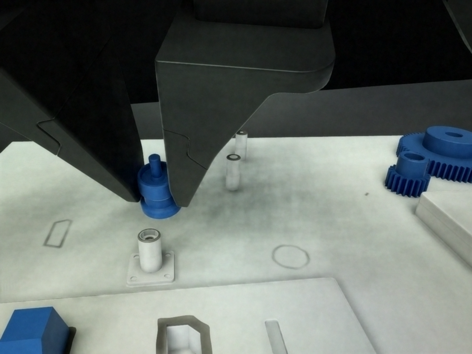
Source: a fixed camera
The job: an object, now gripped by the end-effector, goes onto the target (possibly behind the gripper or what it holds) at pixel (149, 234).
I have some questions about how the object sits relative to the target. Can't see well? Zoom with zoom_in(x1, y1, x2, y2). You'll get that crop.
zoom_in(50, 100, 190, 240)
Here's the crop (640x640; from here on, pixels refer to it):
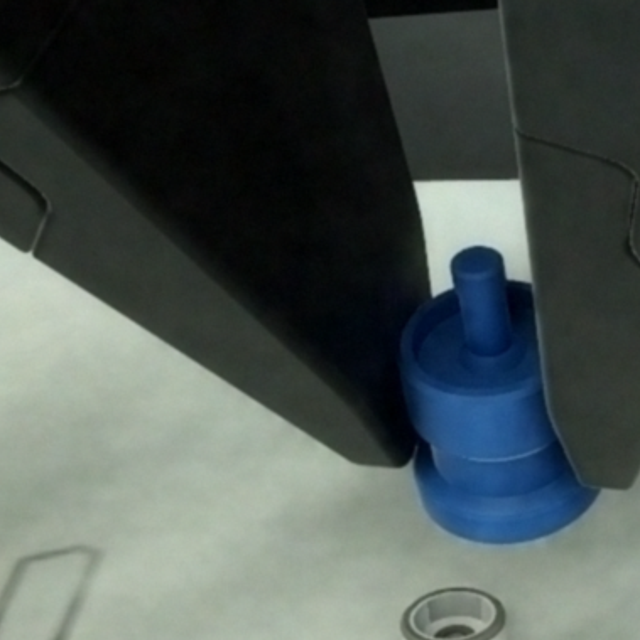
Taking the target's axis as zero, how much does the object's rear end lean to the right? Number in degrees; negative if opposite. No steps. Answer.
-5
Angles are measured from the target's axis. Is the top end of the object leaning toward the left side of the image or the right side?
Left side
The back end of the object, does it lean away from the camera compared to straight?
No
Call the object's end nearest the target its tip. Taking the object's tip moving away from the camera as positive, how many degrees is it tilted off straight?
15°
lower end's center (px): [513, 477]
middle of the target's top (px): [452, 615]
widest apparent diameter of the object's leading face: 190 px
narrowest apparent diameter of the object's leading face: 134 px
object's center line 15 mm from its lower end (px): [489, 336]
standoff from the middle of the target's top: 13.3 mm
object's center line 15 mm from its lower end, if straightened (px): [502, 305]
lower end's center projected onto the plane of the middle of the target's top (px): [521, 616]
